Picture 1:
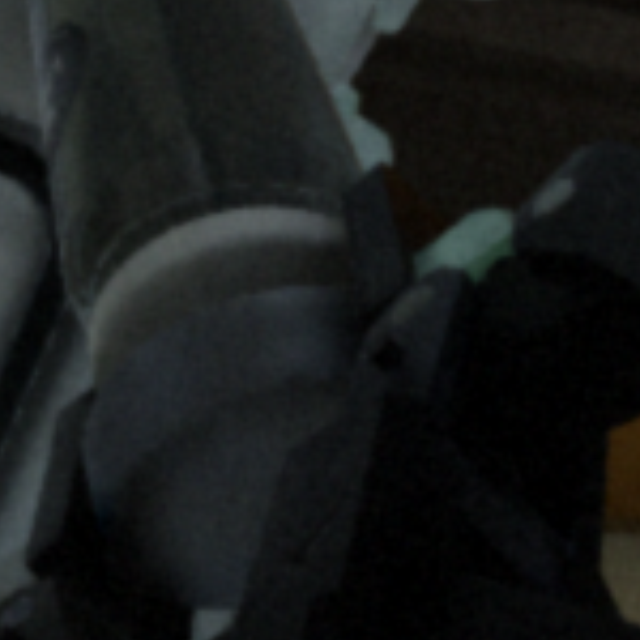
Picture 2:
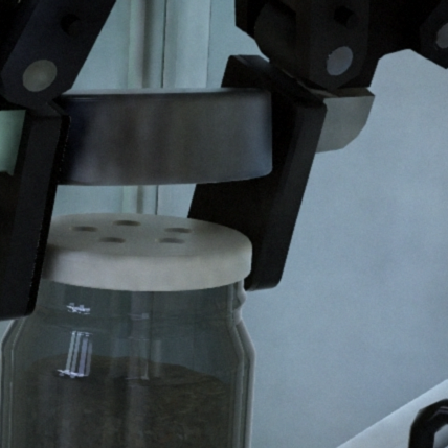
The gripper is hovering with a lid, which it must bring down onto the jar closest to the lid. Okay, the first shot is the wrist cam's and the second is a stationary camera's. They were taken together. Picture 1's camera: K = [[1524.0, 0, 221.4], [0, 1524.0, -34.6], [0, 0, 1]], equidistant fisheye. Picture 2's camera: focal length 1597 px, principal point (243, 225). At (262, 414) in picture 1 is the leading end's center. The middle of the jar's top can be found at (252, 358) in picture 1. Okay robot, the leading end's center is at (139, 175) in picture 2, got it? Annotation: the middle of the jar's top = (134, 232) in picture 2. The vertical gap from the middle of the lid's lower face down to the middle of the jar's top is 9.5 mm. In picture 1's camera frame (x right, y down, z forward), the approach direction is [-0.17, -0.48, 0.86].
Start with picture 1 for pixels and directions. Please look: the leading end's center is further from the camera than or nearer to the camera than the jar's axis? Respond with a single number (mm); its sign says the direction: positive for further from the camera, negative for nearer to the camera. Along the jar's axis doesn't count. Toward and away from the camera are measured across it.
0.0
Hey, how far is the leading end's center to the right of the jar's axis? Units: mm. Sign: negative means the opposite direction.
-0.5
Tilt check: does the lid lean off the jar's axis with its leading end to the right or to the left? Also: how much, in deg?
3 degrees left
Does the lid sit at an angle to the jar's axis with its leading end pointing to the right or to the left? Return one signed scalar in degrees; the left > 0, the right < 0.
+3
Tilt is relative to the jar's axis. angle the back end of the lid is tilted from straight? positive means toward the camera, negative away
-5°
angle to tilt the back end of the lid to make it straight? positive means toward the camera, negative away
+5°
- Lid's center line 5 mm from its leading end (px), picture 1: (274, 445)
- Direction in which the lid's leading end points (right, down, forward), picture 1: [-0.25, -0.53, 0.81]
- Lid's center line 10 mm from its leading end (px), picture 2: (138, 115)
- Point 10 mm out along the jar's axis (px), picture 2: (136, 172)
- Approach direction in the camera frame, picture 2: [-0.05, 0.98, 0.18]
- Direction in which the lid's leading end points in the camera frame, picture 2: [0.02, 0.99, 0.11]
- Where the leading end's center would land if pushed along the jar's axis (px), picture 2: (137, 232)
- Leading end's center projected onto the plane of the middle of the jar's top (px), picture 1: (247, 359)
